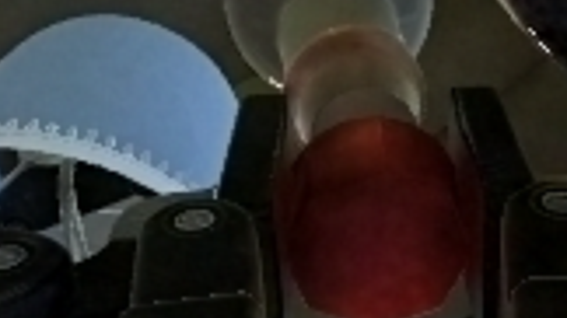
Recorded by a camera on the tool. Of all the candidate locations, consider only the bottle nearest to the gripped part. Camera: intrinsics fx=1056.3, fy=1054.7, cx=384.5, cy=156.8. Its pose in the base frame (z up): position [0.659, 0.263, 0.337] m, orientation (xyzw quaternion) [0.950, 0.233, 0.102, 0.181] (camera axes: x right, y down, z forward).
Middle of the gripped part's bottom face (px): (372, 193)
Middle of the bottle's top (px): (365, 139)
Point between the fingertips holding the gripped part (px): (368, 152)
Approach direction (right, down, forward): [-0.11, -0.39, 0.91]
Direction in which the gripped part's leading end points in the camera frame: [-0.05, -0.51, 0.86]
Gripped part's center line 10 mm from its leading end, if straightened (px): (380, 226)
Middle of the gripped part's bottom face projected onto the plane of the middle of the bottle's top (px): (357, 127)
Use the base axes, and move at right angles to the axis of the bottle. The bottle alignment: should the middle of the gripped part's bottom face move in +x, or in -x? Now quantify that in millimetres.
2.2 mm +x
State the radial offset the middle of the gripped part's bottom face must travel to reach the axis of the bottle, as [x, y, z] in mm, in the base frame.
[2.2, -1.4, 0.0]
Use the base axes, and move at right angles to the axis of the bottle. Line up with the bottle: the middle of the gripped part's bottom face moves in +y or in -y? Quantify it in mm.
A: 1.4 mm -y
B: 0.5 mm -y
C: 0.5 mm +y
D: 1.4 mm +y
A
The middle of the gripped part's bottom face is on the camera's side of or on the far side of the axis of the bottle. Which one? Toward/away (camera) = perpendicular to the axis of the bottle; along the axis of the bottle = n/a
Camera's side
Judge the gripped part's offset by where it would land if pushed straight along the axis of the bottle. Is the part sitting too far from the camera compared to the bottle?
No
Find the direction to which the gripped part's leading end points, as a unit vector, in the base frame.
[-0.01, 0.14, -0.99]
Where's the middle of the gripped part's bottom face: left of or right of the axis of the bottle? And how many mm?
0.8 mm left
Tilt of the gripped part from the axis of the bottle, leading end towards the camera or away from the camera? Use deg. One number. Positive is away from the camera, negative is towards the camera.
-6.5
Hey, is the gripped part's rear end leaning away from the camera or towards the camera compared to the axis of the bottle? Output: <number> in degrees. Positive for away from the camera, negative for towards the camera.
6.5
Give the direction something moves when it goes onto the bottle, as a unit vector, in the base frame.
[0.00, 0.00, -1.00]
